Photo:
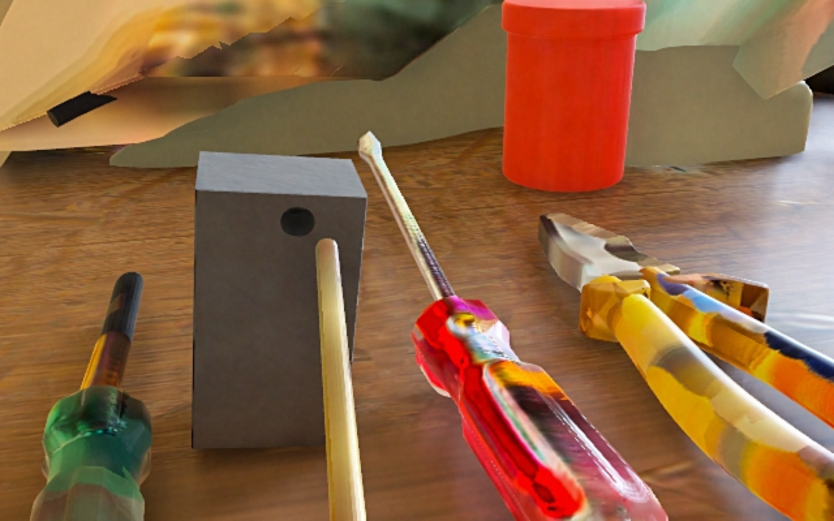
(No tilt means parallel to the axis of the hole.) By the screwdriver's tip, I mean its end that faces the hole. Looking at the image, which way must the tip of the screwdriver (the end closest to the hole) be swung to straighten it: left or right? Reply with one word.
left

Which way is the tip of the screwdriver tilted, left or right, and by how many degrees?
Right, 7 degrees

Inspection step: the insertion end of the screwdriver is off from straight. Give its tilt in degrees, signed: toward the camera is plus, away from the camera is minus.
3°

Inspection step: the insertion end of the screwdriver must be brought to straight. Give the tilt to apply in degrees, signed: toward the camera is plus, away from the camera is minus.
-3°

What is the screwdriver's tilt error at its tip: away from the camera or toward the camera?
The tip is off by 3° toward the camera.

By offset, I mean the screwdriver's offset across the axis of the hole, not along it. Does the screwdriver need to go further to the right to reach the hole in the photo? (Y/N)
N

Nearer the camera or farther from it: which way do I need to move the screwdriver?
Farther from it.

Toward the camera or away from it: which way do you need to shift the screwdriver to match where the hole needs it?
Away
